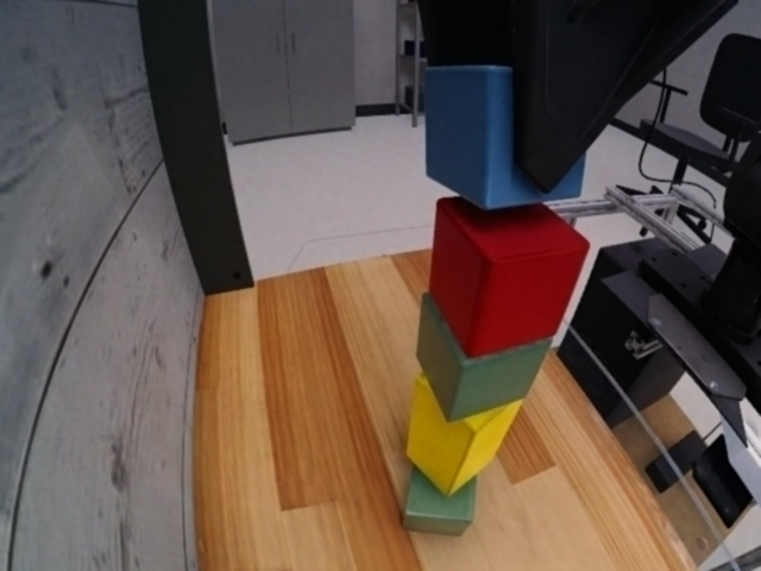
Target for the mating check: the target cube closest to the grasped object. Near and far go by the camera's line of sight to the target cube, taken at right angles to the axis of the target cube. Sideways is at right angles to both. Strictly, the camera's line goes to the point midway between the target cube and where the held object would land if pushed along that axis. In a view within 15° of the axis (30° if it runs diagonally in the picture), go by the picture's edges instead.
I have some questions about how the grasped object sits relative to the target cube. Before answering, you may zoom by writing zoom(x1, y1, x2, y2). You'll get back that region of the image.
zoom(370, 10, 690, 330)
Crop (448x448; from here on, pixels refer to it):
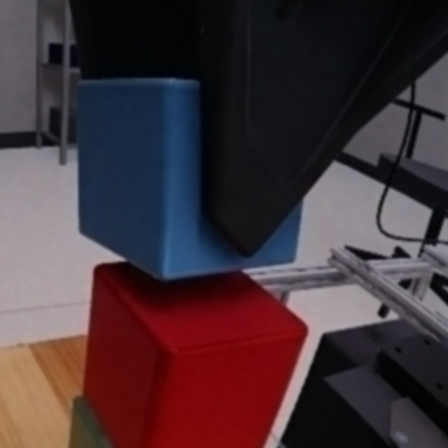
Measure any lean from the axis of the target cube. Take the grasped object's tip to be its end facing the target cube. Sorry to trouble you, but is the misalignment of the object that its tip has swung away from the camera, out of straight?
No
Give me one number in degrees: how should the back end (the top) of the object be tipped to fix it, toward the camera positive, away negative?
+6°
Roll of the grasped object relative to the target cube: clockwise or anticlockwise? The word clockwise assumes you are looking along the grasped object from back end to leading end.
anticlockwise
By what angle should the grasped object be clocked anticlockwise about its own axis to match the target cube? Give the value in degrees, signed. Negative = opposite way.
-4
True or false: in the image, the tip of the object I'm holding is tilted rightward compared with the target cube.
True
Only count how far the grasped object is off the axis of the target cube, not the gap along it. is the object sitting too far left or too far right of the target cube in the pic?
too far left
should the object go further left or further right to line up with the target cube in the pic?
further right
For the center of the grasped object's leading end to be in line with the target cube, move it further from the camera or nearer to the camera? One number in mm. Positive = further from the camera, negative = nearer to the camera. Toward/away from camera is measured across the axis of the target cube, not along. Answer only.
-7.7
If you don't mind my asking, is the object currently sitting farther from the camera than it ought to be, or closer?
farther
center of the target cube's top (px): (200, 293)
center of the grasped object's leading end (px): (184, 247)
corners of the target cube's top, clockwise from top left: (87, 262), (221, 251), (317, 329), (167, 354)
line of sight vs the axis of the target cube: 64°
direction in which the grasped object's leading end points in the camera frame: [0.05, 0.85, 0.52]
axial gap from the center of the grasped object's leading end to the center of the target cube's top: 4.5 mm
